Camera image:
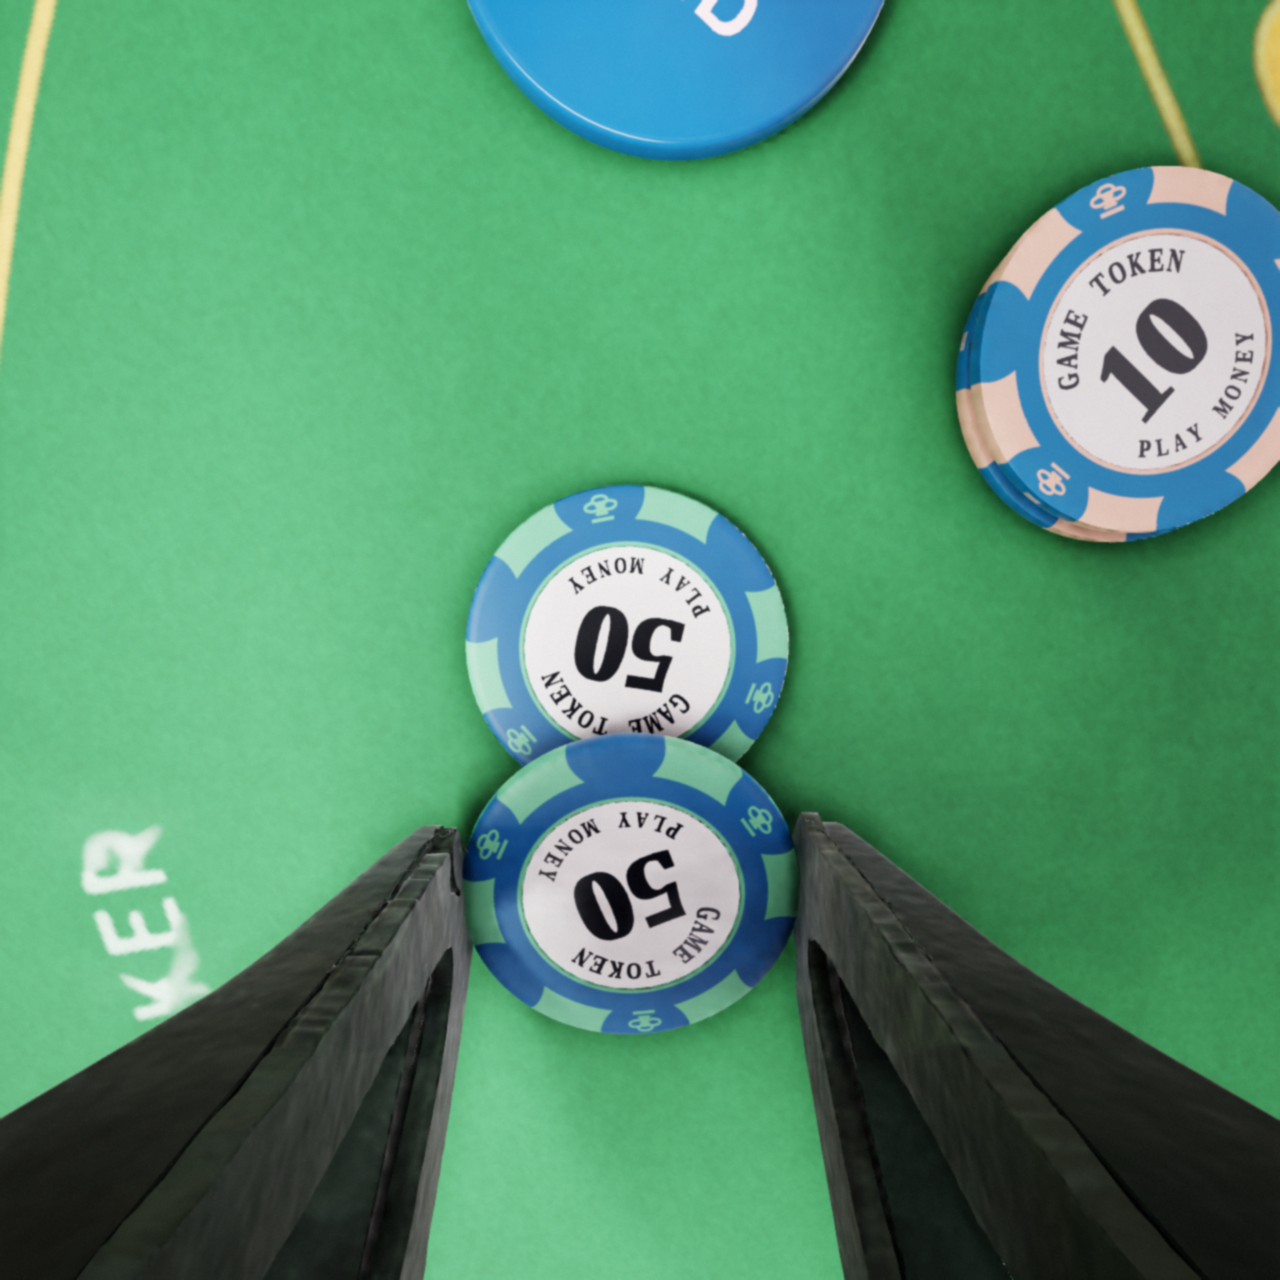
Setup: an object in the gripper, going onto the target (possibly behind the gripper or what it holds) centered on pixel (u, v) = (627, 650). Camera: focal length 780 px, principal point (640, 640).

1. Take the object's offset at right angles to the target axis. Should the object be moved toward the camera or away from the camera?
toward the camera

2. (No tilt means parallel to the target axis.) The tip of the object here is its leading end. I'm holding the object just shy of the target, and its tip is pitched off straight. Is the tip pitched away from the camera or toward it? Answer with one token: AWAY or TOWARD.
TOWARD

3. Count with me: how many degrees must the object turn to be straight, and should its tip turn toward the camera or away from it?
8 degrees, away from the camera.

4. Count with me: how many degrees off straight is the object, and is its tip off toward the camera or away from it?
8 degrees, toward the camera.
